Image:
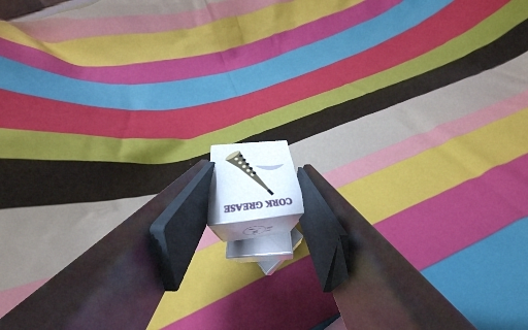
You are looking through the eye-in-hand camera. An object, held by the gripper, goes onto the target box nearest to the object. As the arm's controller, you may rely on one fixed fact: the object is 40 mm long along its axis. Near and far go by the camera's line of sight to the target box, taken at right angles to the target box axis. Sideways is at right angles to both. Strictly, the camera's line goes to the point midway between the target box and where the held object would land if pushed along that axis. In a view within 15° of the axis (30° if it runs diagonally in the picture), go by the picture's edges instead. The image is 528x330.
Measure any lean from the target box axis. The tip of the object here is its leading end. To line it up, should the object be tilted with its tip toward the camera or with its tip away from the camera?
Tilt it 6° with its tip toward the camera.
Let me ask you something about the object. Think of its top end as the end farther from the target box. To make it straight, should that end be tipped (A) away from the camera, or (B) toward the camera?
A
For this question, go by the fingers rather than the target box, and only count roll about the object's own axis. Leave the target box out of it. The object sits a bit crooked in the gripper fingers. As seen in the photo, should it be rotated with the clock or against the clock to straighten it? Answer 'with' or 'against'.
with
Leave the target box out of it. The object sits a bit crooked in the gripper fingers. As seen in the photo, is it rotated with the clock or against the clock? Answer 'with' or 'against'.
against
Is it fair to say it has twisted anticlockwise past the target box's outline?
Yes
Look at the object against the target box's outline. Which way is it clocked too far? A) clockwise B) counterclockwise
B
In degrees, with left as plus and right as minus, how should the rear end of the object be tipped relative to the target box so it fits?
+10°
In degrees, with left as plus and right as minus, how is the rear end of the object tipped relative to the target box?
-10°
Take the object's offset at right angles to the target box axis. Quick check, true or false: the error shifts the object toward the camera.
False
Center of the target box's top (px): (257, 217)
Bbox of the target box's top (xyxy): [224, 183, 293, 259]
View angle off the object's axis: 20°
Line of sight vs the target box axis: 19°
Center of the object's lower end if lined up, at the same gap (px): (256, 215)
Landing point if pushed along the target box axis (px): (254, 207)
